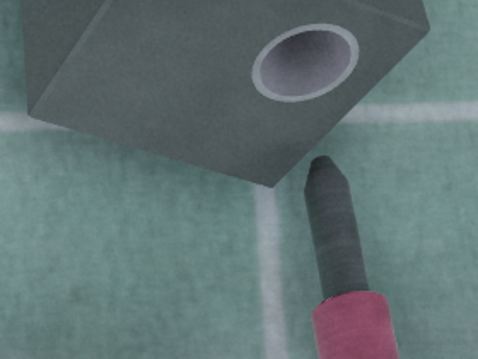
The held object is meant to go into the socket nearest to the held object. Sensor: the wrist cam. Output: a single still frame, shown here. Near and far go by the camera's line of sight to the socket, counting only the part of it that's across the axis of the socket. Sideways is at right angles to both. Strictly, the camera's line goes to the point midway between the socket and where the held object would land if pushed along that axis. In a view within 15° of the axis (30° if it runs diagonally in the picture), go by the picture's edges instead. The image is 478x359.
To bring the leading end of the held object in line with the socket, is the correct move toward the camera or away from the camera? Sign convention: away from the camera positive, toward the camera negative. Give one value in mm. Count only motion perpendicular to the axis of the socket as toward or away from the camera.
-10.0
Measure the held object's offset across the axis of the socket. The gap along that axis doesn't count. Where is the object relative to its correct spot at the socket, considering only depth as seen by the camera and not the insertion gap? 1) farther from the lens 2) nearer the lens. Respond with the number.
1
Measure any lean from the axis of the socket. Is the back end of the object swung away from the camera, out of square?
Yes
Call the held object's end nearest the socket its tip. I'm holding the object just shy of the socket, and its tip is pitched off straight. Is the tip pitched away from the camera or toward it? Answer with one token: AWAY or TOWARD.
TOWARD
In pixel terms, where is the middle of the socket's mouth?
[304, 64]
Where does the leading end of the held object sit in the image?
[320, 159]
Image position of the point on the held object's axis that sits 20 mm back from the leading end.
[349, 312]
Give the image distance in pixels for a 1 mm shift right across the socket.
9.8
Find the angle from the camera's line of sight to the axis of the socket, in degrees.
47 degrees
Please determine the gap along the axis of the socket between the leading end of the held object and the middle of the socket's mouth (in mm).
5.4 mm
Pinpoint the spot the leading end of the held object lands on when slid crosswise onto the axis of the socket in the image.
[312, 100]
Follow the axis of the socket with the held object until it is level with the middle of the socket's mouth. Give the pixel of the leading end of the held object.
[313, 123]
